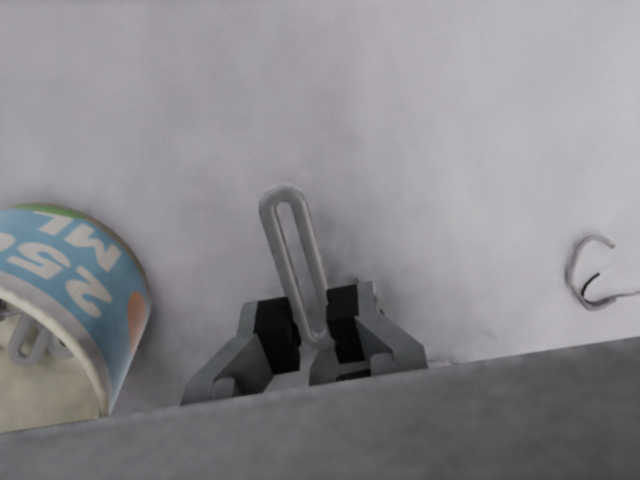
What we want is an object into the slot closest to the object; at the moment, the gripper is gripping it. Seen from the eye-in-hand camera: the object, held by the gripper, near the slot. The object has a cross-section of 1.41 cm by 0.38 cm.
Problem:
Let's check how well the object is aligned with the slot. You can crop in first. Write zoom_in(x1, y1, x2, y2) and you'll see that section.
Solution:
zoom_in(220, 240, 450, 470)
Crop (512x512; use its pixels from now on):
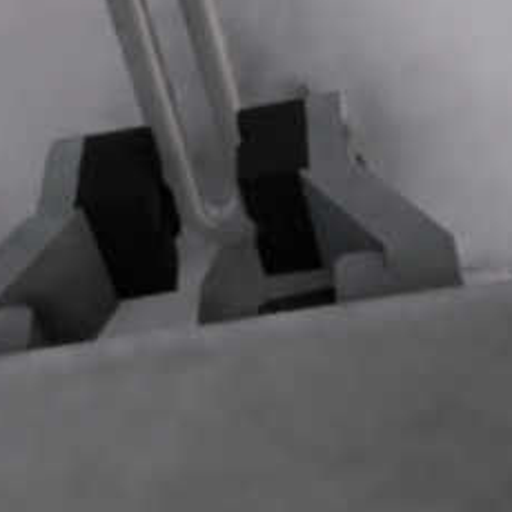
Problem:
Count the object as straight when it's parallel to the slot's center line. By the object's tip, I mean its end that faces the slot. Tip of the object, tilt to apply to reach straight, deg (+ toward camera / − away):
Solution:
5°
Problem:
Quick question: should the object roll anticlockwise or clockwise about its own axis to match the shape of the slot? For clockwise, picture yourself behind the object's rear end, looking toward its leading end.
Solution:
clockwise
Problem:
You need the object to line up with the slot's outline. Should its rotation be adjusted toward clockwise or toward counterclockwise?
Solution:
It should be adjusted toward clockwise.
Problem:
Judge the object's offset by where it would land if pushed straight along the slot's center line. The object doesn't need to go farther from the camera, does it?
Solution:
No, it doesn't.
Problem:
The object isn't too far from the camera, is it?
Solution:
Yes, it is.
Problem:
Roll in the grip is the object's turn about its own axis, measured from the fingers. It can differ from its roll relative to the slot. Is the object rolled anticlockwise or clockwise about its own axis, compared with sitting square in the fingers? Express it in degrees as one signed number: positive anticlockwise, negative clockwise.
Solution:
10
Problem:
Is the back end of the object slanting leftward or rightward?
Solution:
It slants rightward.
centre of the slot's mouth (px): (310, 303)
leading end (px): (232, 237)
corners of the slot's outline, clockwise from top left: (258, 301), (362, 279), (364, 304), (257, 326)
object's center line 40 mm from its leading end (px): (166, 12)
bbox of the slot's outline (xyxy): [257, 279, 364, 326]
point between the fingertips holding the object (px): (208, 145)
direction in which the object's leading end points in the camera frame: [0.22, 0.84, 0.49]
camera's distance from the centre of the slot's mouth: 18.3 cm
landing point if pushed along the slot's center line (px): (247, 278)
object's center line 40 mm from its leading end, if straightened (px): (146, 6)
